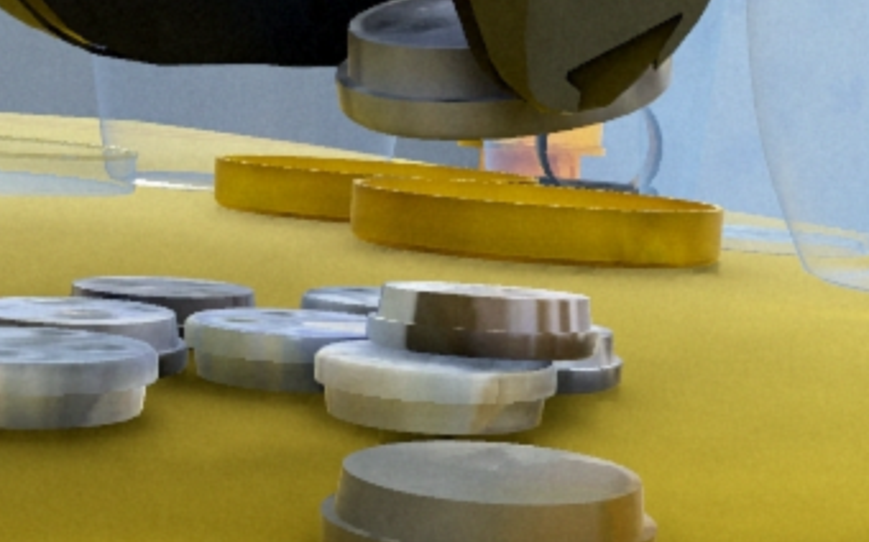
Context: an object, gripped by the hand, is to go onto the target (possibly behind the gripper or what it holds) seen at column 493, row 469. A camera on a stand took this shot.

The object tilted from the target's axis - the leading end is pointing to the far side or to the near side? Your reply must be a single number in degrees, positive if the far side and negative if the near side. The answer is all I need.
15

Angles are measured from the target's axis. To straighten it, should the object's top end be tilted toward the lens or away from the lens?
Away from the lens, 15 degrees.

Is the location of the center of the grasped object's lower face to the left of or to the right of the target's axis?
Left

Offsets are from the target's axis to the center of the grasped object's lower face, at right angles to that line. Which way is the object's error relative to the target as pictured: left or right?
Left

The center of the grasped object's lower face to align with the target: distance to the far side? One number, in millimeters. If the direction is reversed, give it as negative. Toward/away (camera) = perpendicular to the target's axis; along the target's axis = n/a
-7.1

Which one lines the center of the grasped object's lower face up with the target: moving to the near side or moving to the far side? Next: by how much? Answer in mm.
7.1 mm to the near side

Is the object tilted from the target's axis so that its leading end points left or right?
Right
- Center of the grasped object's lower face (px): (508, 95)
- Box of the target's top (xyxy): [341, 440, 642, 502]
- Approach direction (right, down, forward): [-0.08, 0.98, 0.17]
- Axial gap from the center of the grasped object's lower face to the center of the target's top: 28.4 mm
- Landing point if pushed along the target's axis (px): (486, 451)
